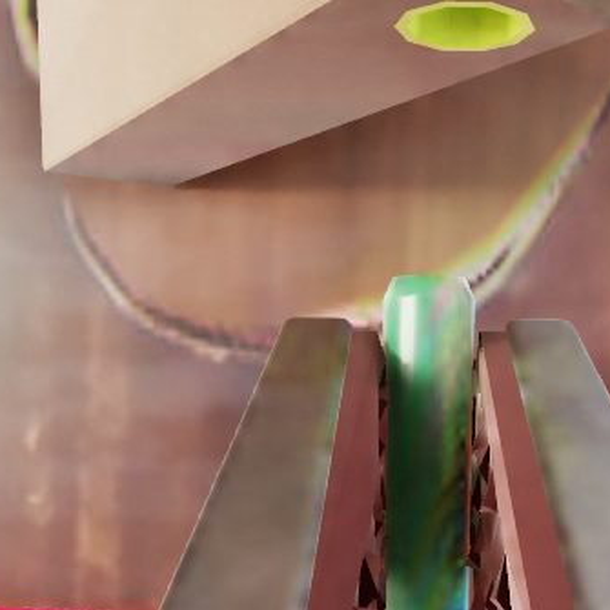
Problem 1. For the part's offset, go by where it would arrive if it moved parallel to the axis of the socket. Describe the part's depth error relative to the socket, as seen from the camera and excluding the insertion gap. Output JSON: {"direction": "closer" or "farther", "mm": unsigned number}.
{"direction": "closer", "mm": 2}

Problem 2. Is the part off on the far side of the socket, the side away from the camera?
No

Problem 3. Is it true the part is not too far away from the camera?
Yes

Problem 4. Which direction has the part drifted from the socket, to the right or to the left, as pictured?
It has drifted to the left.

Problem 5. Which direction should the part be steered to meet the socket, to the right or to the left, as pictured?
It should be steered to the right.

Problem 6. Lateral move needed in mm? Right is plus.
2 mm
